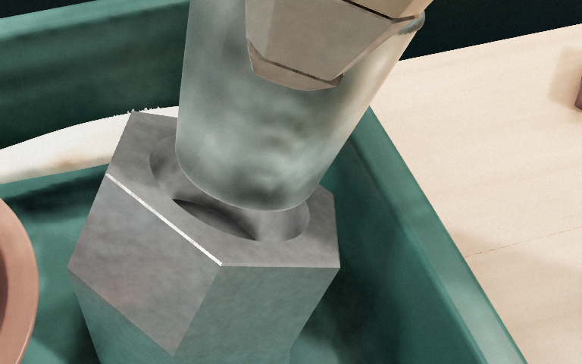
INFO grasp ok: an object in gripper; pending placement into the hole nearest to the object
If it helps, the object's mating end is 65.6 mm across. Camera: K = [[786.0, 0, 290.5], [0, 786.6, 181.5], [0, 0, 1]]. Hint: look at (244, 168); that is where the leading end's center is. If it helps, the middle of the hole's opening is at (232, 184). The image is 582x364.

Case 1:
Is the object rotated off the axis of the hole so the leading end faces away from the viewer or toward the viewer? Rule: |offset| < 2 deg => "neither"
Away
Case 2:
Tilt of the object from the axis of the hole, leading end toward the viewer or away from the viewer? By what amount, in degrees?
Away, 5.6 deg
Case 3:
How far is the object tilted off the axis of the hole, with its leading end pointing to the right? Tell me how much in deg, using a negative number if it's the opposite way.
6.3
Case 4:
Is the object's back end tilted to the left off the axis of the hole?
Yes
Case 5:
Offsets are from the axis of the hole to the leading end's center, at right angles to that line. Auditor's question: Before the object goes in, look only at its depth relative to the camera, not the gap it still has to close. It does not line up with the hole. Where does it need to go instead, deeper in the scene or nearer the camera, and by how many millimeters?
Nearer the camera, 6.2 mm
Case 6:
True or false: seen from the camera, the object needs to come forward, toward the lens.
True
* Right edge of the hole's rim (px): (309, 224)
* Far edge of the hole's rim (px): (249, 150)
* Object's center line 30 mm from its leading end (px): (267, 102)
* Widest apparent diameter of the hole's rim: 174 px
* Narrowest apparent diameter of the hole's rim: 84 px
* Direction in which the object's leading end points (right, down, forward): [-0.31, 0.78, 0.53]
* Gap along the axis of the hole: 0.53 cm
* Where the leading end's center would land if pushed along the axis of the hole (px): (238, 179)
